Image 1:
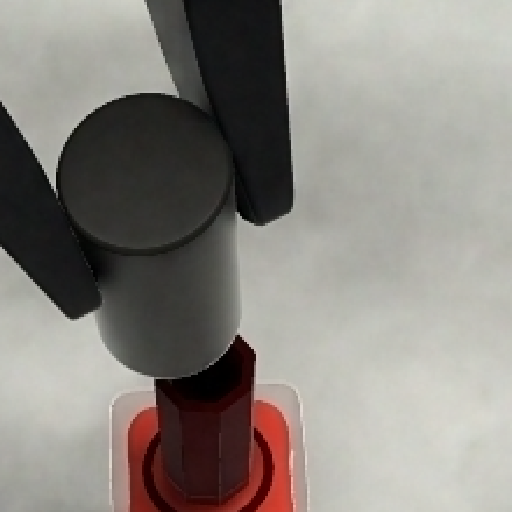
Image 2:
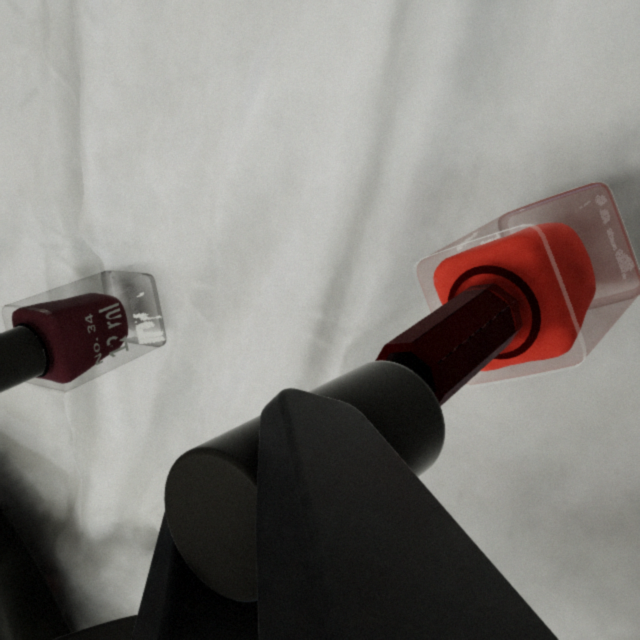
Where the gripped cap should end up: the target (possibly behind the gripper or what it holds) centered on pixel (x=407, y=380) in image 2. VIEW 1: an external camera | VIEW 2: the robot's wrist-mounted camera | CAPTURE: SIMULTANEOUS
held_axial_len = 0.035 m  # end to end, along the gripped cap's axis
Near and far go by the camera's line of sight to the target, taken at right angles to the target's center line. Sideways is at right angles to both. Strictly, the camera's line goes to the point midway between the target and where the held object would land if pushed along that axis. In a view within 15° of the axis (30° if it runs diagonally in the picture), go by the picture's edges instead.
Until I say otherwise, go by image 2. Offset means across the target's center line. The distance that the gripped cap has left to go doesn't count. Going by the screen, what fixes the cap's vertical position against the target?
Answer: Bring it higher
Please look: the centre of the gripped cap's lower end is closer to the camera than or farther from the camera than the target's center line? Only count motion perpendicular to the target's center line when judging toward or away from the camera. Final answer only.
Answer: closer
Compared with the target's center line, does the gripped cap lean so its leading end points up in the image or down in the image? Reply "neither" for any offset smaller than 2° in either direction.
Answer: down
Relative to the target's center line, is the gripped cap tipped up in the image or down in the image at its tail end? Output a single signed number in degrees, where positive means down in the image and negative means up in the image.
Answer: -5
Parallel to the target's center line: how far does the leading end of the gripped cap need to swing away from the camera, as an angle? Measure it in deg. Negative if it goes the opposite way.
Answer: -4
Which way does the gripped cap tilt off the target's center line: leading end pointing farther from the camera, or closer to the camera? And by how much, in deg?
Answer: farther, 4°
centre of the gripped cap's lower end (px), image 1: [168, 310]
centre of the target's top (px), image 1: [204, 367]
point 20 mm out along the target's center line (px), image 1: [202, 286]
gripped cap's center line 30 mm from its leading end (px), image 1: [147, 192]
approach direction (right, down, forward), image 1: [0.13, 0.33, 0.93]
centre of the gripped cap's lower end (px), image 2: [390, 418]
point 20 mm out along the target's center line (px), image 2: [334, 437]
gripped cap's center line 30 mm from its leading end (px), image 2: [248, 508]
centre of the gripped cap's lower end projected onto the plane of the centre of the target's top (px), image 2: [432, 384]
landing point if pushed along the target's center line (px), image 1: [172, 358]
